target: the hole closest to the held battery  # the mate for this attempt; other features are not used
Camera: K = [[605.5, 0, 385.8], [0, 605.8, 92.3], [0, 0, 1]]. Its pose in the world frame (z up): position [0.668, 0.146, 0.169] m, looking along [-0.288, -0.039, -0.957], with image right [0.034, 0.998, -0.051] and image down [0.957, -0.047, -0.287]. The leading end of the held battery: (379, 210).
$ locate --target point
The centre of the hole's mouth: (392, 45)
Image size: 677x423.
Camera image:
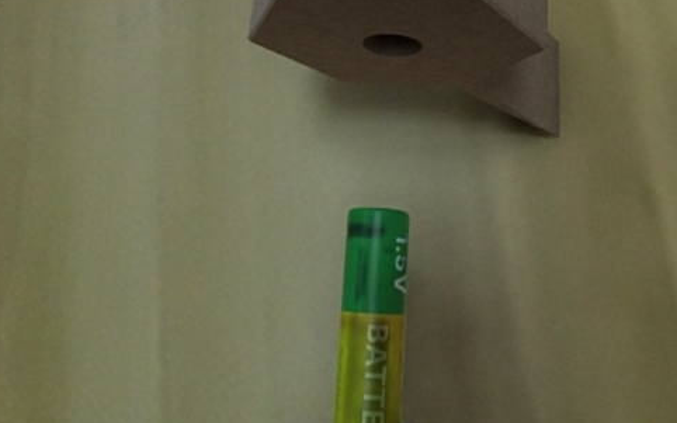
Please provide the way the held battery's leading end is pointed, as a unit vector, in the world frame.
[-1.00, 0.09, -0.02]

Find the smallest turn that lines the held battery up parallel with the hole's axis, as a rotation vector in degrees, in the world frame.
[0, 1, -1]

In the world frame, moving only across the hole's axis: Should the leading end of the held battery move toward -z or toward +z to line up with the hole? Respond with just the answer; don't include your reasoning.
-z

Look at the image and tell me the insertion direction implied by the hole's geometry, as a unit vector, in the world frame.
[-0.99, 0.11, 0.00]

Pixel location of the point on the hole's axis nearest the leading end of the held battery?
(379, 212)

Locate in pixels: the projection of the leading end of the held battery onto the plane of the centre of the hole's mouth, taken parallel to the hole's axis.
(392, 39)

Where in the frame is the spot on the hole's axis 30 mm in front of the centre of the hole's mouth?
(379, 208)

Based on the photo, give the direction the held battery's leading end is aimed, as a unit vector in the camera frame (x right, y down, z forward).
[0.05, -0.95, 0.30]

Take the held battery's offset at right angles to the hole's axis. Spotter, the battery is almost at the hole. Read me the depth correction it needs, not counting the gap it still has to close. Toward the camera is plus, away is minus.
-3 mm

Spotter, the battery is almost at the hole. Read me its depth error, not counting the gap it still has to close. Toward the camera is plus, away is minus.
+3 mm

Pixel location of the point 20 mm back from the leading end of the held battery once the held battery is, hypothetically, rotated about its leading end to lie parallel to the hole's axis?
(369, 338)
